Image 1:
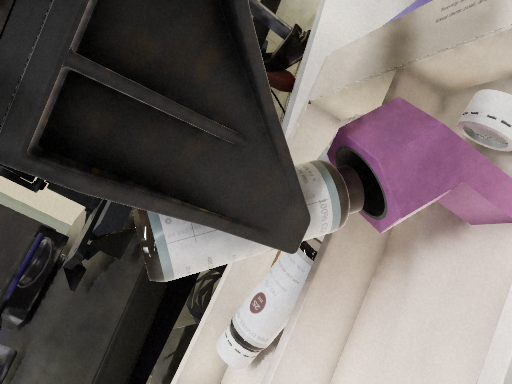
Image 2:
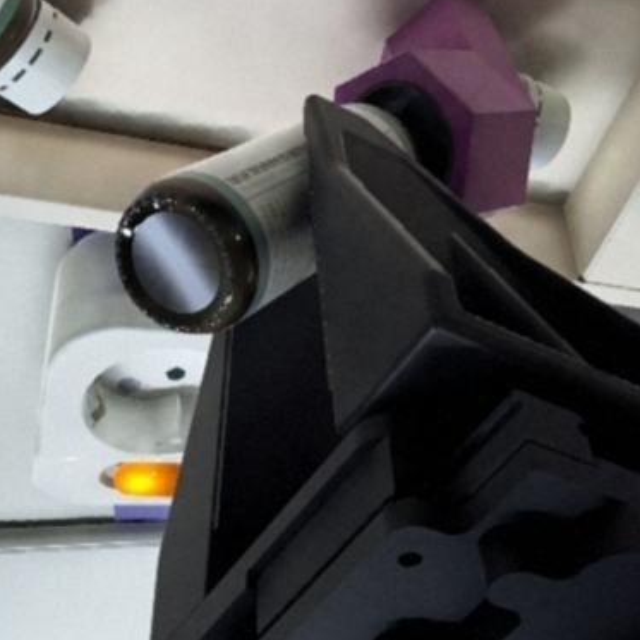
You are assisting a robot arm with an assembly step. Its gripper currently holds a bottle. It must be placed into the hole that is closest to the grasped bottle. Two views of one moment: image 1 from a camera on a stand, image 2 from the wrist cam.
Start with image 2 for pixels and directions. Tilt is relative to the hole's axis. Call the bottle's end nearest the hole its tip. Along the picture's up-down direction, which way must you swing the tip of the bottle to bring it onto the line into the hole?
Downward
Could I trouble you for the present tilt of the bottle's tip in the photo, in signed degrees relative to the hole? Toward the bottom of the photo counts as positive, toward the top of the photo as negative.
-10°
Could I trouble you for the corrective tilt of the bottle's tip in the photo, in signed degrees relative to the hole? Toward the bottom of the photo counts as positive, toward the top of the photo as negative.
+10°
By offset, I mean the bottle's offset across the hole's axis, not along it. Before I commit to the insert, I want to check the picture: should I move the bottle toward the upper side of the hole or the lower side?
Move it toward the upper side in the picture.
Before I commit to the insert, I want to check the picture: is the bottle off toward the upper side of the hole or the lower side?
It's off toward the lower side in the picture.
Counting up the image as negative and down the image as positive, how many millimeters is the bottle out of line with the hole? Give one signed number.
+0.7 mm
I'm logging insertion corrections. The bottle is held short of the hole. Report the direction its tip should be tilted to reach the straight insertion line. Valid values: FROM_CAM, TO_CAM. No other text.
TO_CAM
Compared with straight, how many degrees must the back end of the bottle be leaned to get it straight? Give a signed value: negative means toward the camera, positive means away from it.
+10°
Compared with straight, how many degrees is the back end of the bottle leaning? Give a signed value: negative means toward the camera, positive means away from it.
-10°
